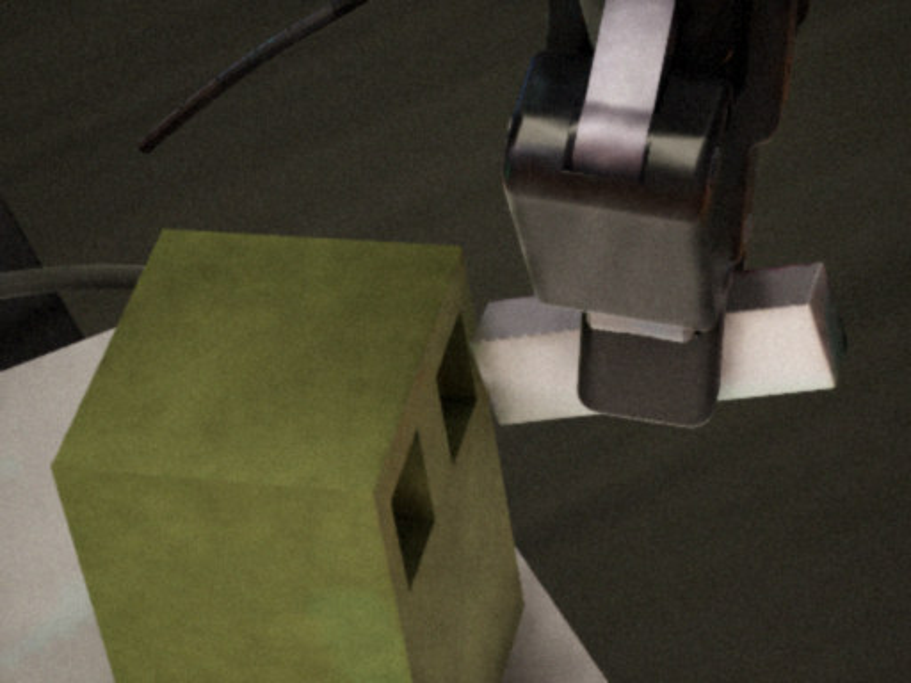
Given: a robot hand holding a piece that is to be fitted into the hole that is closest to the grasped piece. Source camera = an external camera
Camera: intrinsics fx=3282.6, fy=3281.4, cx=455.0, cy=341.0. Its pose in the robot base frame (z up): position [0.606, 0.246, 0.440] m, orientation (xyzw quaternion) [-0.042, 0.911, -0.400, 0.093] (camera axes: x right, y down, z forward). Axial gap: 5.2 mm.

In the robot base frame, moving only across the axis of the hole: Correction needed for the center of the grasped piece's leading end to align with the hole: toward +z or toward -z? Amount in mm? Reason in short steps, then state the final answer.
Move toward the bottom of the picture ≈ 4.4 mm, along [0.06, 0.69, -0.72]
Move further from the camera ≈ -2.2 mm, along [-0.07, -0.72, -0.70]
z: 4.4 × -0.72 + -2.2 × -0.7 = -1.6 mm
So: 1.6 mm -z

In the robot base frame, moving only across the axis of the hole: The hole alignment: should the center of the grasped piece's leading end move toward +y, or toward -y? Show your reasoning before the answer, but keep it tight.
Move toward the bottom of the picture ≈ 4.4 mm, along [0.06, 0.69, -0.72]
Move further from the camera ≈ -2.2 mm, along [-0.07, -0.72, -0.70]
y: 4.4 × 0.69 + -2.2 × -0.72 = 4.6 mm
So: +y

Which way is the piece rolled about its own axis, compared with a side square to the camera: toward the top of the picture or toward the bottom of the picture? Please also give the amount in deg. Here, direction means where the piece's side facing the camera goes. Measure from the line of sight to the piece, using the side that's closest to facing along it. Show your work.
Across its leading end, its midline runs from (477, 322) to (507, 404)
Square to the camera, that would run from (486, 313) to (498, 413)
So it's rolled about 31° toward the bottom of the picture
So: 31° down

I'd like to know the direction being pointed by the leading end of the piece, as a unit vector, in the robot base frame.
[0.97, -0.08, -0.22]

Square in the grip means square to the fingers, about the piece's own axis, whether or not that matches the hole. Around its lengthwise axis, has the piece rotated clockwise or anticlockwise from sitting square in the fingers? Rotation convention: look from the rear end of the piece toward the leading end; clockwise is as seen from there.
clockwise

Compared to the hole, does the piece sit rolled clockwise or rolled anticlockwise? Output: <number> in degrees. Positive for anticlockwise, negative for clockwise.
-8

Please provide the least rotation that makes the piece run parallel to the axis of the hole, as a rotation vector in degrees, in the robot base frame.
[-1, -13, -1]

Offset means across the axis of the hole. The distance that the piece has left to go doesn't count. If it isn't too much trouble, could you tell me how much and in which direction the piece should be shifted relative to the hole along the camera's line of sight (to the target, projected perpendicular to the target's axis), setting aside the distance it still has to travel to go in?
2.2 mm toward the camera

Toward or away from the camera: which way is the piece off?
Away from the camera

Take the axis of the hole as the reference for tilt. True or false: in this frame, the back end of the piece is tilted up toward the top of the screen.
True

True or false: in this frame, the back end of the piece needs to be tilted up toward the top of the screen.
False

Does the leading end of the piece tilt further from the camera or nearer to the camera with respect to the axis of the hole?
further

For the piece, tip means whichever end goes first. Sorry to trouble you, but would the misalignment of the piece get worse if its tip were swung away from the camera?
Yes

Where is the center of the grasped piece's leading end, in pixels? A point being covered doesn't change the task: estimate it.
(492, 363)

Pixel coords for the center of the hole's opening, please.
(456, 388)

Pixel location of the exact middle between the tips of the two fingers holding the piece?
(658, 360)

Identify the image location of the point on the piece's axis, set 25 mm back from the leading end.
(633, 347)

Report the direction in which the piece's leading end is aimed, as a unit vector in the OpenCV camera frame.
[-0.91, 0.11, 0.40]

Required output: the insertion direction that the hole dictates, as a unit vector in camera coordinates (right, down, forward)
[-0.96, -0.06, 0.27]

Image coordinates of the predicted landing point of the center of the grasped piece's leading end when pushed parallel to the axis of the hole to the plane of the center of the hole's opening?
(462, 361)

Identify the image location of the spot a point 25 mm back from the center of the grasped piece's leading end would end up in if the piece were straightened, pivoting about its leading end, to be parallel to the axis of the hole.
(640, 373)
